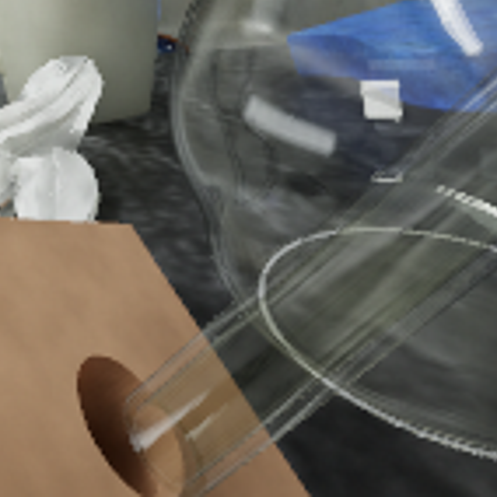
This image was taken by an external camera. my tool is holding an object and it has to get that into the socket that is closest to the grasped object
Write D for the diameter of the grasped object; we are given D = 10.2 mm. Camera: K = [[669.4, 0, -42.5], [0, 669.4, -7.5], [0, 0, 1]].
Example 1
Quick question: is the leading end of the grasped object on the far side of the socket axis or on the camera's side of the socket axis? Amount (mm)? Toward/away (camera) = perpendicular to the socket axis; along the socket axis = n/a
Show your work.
Leading end at [163, 443], socket at [130, 423]
Gap along the axis ≈ 0.9 mm
Pushed straight in, it lands at [157, 448]
Its miss has a component of 10.7 px away from the camera
Scale that way ≈ 5.31 px/mm
Offset = 10.7 / 5.31 = 2.0 mm
Final answer: 2.0 mm to the far side
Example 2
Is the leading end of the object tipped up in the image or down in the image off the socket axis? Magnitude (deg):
3 degrees down
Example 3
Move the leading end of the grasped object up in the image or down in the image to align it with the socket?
up
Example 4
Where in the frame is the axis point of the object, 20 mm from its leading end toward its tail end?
[307, 324]
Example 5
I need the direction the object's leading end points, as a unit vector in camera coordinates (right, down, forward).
[-0.55, 0.77, 0.33]
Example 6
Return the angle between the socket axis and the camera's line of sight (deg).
57
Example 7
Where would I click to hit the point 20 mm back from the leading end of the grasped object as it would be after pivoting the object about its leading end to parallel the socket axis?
[318, 333]
